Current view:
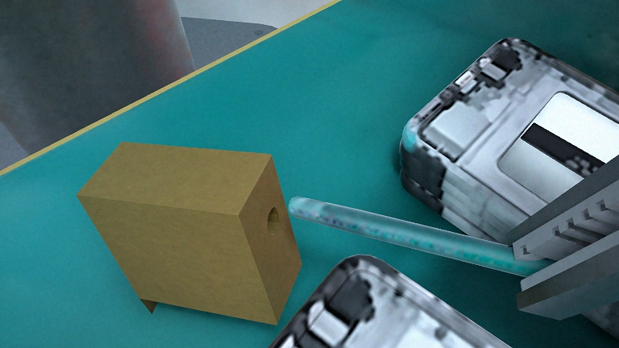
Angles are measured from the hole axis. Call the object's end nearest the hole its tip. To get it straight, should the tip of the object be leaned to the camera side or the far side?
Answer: Lean it 3° to the far side.

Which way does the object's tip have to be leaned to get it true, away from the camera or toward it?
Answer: Away

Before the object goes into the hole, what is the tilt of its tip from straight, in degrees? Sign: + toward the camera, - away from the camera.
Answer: +3°

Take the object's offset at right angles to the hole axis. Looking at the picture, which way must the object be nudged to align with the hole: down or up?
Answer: Down

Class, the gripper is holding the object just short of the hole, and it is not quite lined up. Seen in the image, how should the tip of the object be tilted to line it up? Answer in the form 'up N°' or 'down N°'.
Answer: down 7°

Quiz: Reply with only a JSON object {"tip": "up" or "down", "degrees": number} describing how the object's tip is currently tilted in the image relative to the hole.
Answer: {"tip": "up", "degrees": 7}

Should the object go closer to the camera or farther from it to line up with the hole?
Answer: Farther

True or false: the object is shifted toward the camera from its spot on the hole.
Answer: True

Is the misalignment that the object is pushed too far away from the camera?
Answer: No
